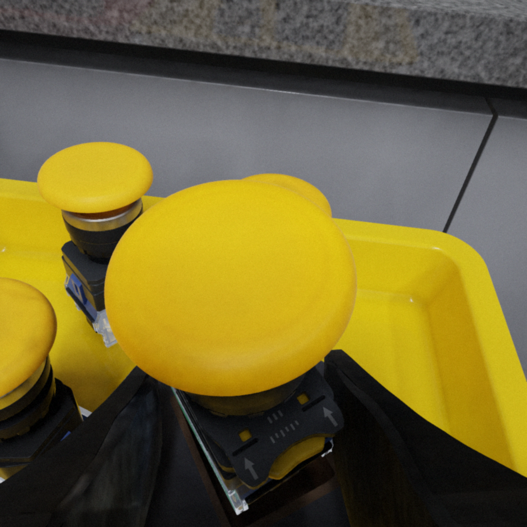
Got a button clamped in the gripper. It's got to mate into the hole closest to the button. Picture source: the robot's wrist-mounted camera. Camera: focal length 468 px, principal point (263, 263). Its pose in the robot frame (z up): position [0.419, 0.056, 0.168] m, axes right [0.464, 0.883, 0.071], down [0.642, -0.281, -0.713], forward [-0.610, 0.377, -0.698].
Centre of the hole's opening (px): (253, 436)
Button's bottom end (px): (253, 429)
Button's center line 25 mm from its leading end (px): (247, 393)
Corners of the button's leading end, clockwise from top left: (180, 407), (266, 358), (330, 452), (237, 516)
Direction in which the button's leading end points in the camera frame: [0.03, 0.61, 0.79]
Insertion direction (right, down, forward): [-0.07, 0.71, 0.70]
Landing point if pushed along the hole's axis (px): (252, 437)
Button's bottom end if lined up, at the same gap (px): (254, 429)
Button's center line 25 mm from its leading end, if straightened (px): (259, 379)
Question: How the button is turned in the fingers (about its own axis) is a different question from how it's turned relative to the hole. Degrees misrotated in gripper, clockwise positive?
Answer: -28°
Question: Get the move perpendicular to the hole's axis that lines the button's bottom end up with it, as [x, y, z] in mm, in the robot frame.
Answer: [0.1, 0.4, 0.0]
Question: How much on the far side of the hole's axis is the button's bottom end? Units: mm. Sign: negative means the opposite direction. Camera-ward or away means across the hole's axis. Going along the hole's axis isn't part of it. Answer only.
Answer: -0.1
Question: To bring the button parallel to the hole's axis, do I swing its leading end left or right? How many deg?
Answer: 5 degrees left
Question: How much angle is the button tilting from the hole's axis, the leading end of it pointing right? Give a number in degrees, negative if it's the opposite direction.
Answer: 5
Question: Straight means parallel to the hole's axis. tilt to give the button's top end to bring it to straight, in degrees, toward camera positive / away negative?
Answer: -9°
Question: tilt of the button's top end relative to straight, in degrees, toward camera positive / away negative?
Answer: +9°
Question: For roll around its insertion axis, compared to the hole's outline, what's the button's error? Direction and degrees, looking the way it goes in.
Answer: Counterclockwise 4°
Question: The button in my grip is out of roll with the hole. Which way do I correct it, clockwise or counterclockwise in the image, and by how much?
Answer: Clockwise, by 4°.
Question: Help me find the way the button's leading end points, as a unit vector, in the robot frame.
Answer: [-0.08, 0.15, -0.99]
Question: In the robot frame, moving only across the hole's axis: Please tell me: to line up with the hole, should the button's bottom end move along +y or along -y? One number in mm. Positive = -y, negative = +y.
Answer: -0.4
